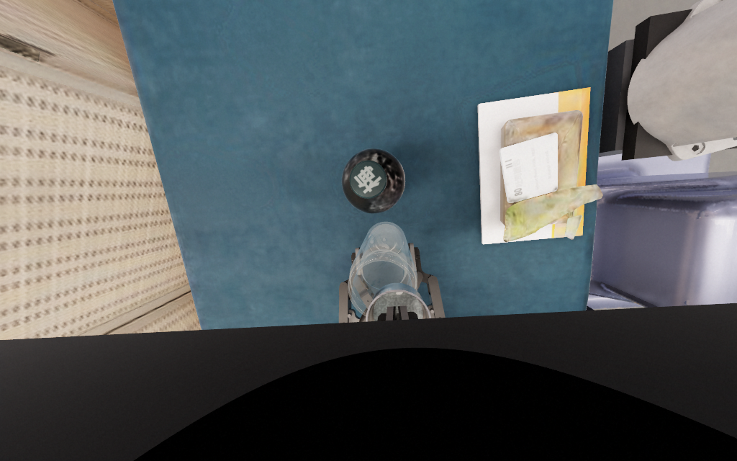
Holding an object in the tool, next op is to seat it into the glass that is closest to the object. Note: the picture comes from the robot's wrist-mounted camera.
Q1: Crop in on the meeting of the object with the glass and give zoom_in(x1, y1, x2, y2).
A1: zoom_in(310, 210, 480, 380)
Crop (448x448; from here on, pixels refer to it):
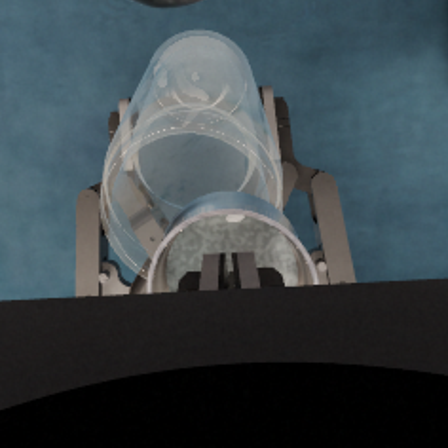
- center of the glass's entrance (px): (189, 210)
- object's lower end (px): (230, 260)
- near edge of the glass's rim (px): (189, 133)
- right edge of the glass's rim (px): (272, 213)
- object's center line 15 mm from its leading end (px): (231, 281)
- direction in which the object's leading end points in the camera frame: [0.11, -0.09, 0.99]
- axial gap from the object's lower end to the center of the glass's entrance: 0.30 cm
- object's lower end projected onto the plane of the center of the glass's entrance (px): (230, 255)
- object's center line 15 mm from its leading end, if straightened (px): (232, 286)
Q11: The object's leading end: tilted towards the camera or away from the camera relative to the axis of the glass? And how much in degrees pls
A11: away, 6 degrees
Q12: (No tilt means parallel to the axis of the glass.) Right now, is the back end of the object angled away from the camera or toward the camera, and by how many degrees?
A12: Toward the camera, 6 degrees
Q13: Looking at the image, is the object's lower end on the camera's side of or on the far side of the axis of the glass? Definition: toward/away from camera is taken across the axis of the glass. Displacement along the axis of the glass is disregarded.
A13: far side
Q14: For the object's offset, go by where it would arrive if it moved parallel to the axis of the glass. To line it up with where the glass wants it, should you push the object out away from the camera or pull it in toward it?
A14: Pull in
